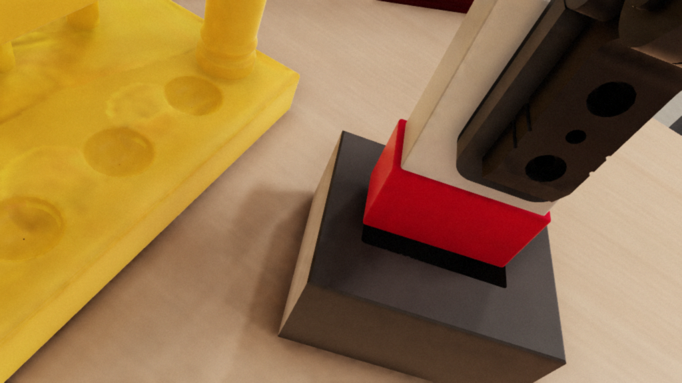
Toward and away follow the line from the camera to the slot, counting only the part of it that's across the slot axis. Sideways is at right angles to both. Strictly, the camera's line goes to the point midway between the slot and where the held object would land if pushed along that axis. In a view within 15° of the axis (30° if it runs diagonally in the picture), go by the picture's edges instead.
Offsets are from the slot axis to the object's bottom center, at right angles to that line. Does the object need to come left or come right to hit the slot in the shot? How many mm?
Right, 2.7 mm
